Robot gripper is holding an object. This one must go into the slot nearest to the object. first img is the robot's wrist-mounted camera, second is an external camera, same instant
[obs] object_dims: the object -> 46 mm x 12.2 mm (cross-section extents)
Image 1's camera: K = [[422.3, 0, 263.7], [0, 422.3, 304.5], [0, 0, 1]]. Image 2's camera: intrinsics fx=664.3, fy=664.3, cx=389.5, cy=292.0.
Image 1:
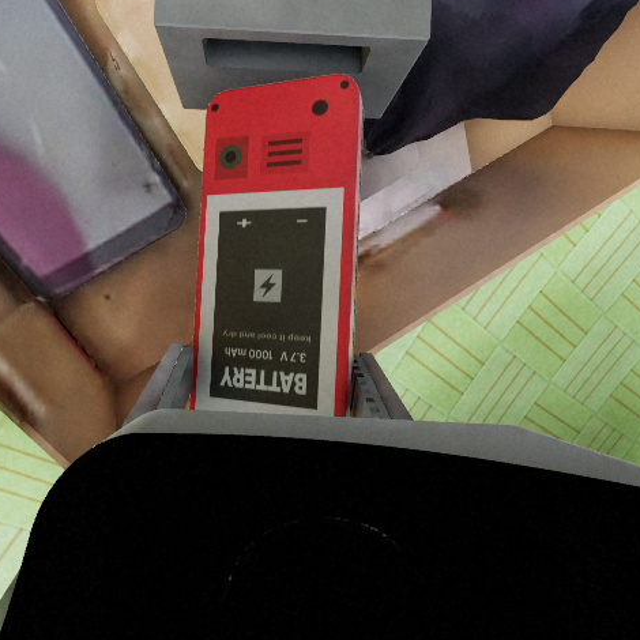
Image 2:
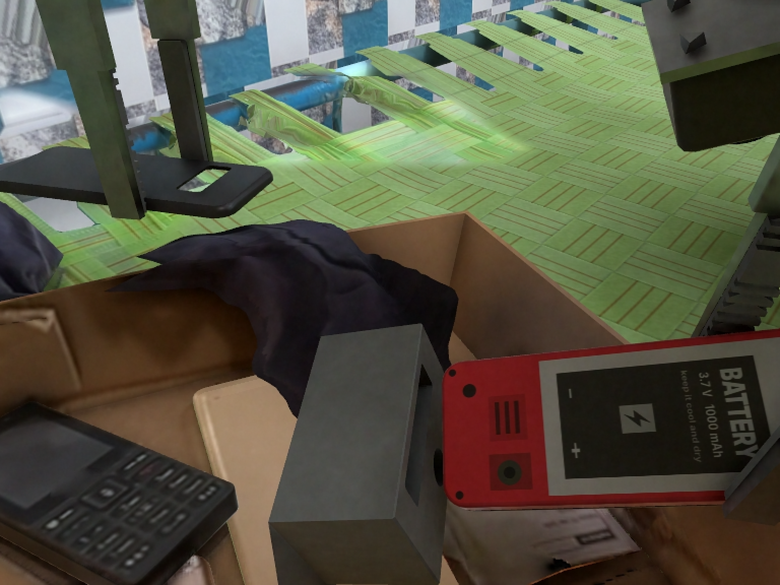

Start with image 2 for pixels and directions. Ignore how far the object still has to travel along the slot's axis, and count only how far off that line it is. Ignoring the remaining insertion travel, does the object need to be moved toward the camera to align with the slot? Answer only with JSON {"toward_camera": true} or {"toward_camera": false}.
{"toward_camera": true}
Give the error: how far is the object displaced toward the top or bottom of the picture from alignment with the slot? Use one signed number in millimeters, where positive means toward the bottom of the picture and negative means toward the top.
+2 mm
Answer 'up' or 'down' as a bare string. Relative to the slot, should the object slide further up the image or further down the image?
up
